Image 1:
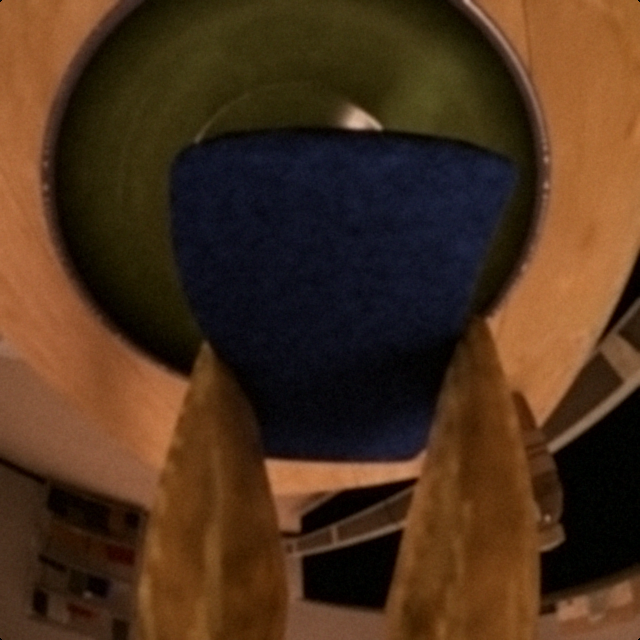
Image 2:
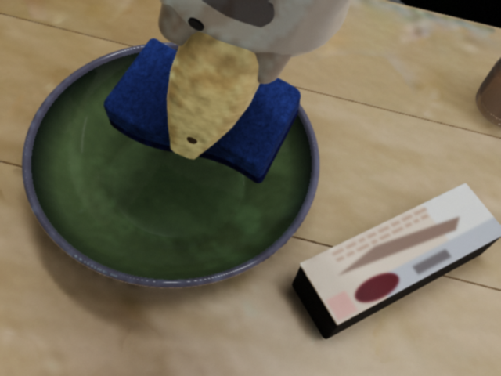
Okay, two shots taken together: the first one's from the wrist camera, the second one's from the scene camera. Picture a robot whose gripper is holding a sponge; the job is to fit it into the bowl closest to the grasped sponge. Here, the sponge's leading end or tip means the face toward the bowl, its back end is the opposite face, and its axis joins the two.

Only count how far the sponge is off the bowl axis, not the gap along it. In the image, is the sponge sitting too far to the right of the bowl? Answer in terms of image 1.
Yes

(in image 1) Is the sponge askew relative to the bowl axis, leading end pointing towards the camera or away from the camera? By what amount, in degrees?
4.0° away

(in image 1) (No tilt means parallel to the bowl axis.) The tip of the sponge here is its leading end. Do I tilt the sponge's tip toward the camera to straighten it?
Yes.

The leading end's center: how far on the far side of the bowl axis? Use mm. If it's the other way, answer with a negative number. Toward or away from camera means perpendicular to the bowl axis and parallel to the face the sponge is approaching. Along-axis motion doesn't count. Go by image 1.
15.0
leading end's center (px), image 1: [341, 321]
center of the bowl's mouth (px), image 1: [291, 241]
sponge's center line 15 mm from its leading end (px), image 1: [341, 355]
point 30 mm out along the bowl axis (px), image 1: [288, 295]
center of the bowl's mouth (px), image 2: [175, 146]
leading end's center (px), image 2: [204, 117]
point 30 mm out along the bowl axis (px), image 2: [175, 120]
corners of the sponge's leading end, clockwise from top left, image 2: [151, 56], [301, 103], [266, 187], [104, 131]
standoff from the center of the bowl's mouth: 25.8 mm
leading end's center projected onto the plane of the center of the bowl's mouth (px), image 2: [203, 139]
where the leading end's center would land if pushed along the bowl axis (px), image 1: [334, 274]

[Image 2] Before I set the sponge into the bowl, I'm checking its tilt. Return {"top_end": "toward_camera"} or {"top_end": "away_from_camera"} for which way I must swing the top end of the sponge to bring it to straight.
{"top_end": "away_from_camera"}

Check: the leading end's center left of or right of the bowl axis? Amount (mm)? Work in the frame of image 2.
19.9 mm right
